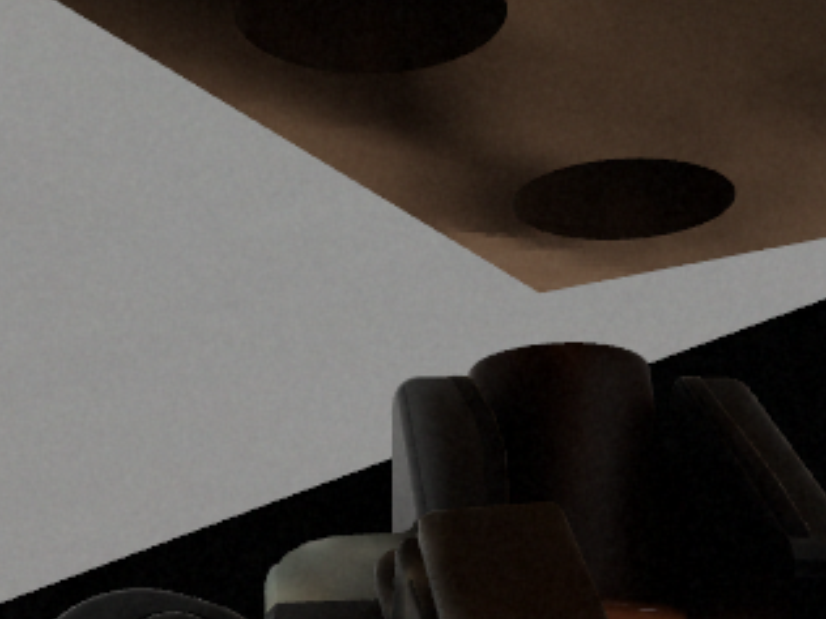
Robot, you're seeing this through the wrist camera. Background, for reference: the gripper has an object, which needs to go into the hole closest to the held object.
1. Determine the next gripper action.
Move the object 7.0 mm right and 2.1 mm toward the camera. Then push it straight in.
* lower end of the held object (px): (557, 369)
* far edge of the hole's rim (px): (622, 239)
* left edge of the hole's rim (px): (511, 207)
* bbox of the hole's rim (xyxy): [511, 158, 735, 239]
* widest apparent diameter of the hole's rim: 224 px
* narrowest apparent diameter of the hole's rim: 81 px
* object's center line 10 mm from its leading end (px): (565, 473)
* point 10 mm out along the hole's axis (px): (629, 300)
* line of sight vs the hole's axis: 68°
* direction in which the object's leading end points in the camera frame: [-0.01, -0.91, 0.41]
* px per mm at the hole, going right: 10.6
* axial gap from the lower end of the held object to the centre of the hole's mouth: 15.8 mm
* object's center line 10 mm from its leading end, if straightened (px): (562, 474)
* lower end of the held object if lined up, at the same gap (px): (633, 359)
